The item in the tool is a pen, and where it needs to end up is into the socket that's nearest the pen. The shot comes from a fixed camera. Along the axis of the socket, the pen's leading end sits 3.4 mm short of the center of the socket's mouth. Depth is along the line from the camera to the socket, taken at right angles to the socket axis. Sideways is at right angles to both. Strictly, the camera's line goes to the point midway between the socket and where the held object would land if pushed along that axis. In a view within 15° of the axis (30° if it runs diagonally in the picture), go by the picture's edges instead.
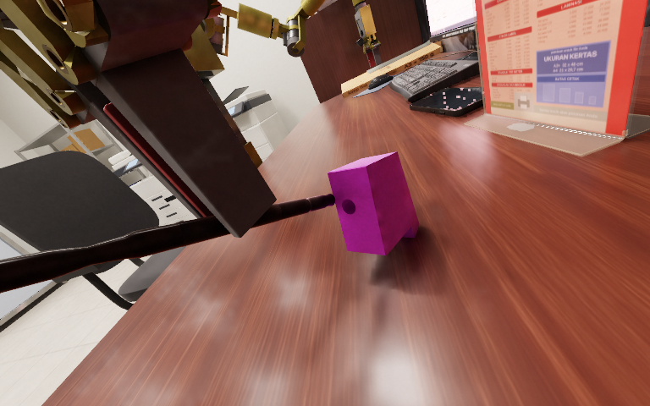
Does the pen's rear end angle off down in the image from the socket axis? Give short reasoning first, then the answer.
Leading end at (331, 199)
50 mm back along its center line: (266, 214)
If it were straight, that would be at (270, 233)
The difference has a component of 17.5 px up in the image
At about 2.05 px/mm, that's 17.5 / 2.05 = 8.5 mm
Its rear end leans asin(8.5 / 50) = 10° that way, so its leading end points down in the image
=> No
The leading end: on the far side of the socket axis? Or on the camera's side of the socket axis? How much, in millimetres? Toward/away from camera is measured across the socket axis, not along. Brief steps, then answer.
Leading end at (331, 199), socket at (348, 206)
Gap along the axis ≈ 3.4 mm
Pushed straight in, it lands at (334, 197)
Its miss has a component of 7.7 px away from the camera
Scale that way ≈ 1.18 px/mm
Offset = 7.7 / 1.18 = 6.5 mm
=> Far side, 6.5 mm
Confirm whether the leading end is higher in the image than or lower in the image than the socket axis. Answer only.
Higher
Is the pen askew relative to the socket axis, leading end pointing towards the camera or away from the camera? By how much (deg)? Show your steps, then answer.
If it were straight, the pen would be seen about 43° from end-on
It's seen about 39° from end-on
Its rear end leans 43 - 39 = 4° towards the camera, so its leading end points away from the camera
=> Away, 4 degrees
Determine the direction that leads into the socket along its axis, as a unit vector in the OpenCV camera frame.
[0.61, -0.34, 0.71]
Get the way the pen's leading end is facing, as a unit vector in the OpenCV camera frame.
[0.64, -0.16, 0.75]
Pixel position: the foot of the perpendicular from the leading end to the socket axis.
(345, 208)
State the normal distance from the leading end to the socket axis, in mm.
11.7 mm
